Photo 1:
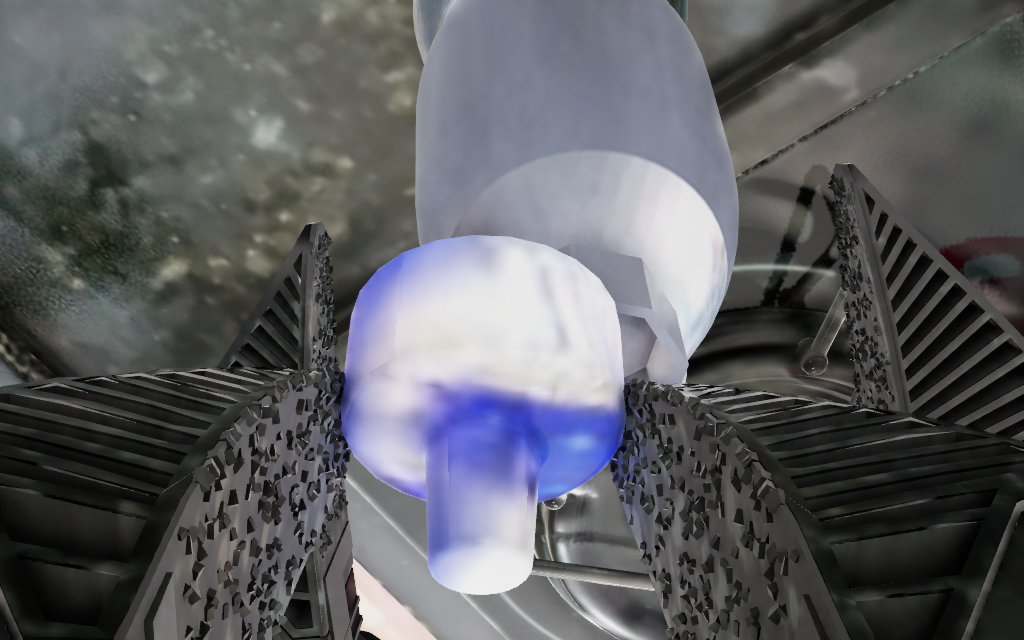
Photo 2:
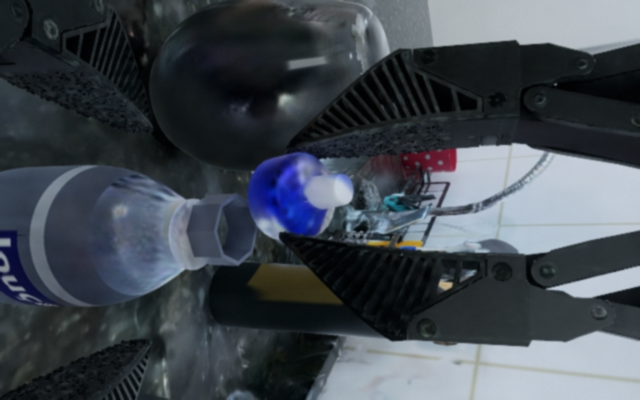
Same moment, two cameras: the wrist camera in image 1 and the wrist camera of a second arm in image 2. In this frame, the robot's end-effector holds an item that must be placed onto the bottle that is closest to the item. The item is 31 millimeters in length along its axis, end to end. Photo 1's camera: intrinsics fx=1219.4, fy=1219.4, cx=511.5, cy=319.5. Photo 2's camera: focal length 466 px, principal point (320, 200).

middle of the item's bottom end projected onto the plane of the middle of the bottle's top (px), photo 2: (260, 199)
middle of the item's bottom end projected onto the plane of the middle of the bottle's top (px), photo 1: (485, 290)
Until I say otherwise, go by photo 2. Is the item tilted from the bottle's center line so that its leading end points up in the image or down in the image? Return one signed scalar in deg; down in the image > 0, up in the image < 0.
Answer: +4
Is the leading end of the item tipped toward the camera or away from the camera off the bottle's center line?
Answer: away
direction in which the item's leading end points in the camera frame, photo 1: [0.00, -0.75, 0.66]
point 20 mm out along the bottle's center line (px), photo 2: (287, 228)
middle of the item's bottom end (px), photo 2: (279, 198)
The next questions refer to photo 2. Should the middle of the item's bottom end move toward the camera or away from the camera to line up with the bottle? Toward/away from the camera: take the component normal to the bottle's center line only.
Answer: toward
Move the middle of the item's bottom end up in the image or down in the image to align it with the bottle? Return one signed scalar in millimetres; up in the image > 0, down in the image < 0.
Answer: -10.3
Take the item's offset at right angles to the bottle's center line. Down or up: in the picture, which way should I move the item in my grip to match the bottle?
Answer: down
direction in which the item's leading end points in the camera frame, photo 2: [-0.74, 0.10, 0.66]
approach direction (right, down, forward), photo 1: [-0.02, -0.54, 0.84]
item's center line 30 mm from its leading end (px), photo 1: (480, 562)
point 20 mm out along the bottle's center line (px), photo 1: (601, 485)
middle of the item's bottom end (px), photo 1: (485, 327)
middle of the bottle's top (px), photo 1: (588, 378)
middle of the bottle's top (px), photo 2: (237, 229)
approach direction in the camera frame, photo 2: [-0.89, 0.04, 0.45]
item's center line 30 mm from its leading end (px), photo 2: (342, 189)
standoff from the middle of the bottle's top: 8.0 mm
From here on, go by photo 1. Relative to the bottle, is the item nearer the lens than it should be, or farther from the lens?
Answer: Nearer
